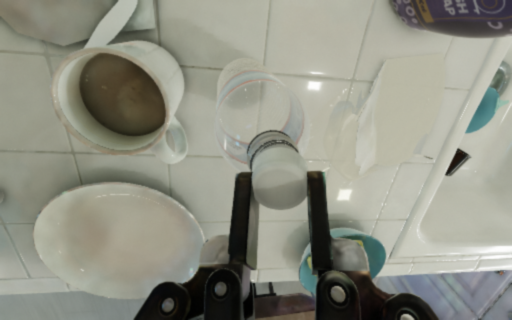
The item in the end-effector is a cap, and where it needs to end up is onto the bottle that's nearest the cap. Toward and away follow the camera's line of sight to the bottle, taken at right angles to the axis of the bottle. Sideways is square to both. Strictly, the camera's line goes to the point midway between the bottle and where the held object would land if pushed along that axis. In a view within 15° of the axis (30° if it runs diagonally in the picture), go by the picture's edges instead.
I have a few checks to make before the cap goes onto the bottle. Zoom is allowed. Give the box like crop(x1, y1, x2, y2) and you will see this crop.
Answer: crop(240, 110, 340, 210)
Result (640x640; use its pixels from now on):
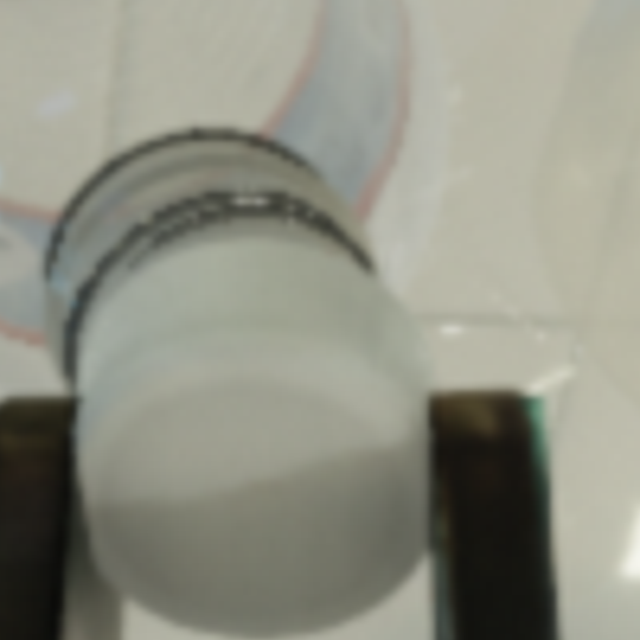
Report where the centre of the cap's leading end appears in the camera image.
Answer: [255, 393]
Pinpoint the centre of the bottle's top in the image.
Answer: [238, 375]
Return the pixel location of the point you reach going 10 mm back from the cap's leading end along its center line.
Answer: [251, 479]
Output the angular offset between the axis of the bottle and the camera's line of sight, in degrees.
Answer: 33 deg
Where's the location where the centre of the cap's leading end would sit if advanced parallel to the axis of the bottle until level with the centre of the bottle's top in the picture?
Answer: [241, 358]
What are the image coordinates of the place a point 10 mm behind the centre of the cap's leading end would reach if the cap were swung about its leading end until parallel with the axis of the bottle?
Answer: [286, 470]
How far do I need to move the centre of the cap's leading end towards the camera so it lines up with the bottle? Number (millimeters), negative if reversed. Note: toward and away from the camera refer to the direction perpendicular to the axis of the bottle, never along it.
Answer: -1
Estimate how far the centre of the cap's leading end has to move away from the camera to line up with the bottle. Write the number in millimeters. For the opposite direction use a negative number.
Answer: 1
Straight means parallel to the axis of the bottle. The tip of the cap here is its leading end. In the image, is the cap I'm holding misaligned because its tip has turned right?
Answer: Yes
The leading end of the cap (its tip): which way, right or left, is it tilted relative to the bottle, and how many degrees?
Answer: Right, 14°
